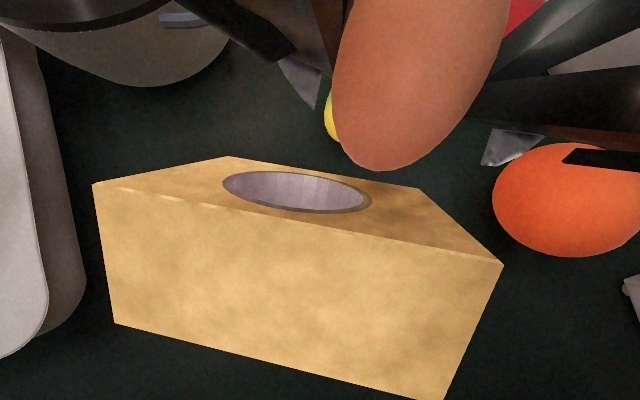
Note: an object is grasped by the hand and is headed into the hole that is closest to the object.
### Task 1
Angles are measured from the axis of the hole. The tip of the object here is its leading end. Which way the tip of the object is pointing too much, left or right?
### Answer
It points too much to the left.
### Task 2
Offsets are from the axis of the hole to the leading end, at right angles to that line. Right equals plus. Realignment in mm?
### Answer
-21.4 mm
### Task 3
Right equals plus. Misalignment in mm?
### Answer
21.4 mm
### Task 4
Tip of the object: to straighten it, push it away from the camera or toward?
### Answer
Toward
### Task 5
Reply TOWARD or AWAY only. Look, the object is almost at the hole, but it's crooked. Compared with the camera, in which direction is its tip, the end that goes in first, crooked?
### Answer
AWAY
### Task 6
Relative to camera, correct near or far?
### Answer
Near
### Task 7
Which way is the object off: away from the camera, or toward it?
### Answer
away
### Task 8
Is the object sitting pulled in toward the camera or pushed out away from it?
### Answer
Pushed out away from the camera, 2.4 mm.
